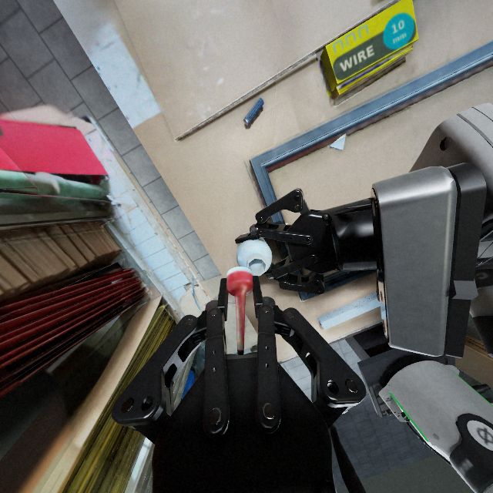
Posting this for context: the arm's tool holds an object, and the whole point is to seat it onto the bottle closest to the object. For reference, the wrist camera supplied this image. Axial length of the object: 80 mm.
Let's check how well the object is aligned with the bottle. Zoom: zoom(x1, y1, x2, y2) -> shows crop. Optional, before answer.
zoom(170, 250, 320, 400)
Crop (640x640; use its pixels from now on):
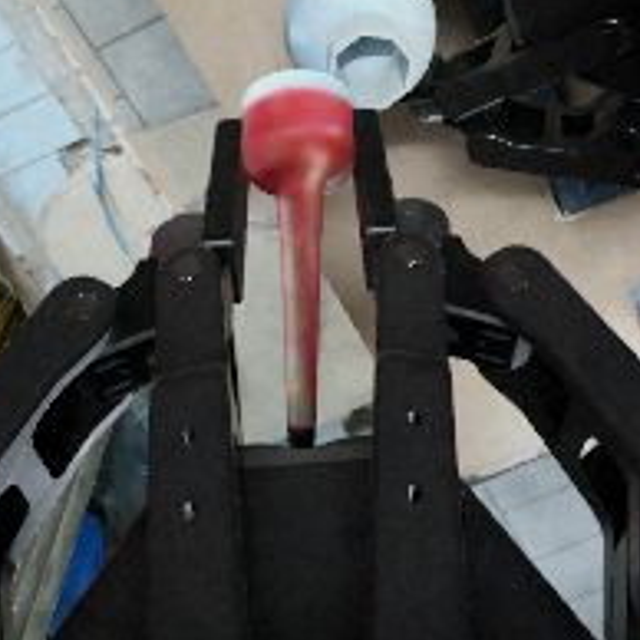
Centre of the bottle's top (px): (371, 71)
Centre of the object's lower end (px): (298, 107)
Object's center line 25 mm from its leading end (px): (300, 190)
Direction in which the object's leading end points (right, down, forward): [-0.05, -0.64, 0.77]
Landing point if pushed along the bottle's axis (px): (298, 89)

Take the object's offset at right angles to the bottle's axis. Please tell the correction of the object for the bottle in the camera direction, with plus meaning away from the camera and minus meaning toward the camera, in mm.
-2.7 mm

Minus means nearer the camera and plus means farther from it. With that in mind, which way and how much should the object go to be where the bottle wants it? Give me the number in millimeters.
-2.7 mm

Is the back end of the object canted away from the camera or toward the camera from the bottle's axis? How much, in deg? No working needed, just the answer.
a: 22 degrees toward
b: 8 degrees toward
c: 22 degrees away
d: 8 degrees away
c

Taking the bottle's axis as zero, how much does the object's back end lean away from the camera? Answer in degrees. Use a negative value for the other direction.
22
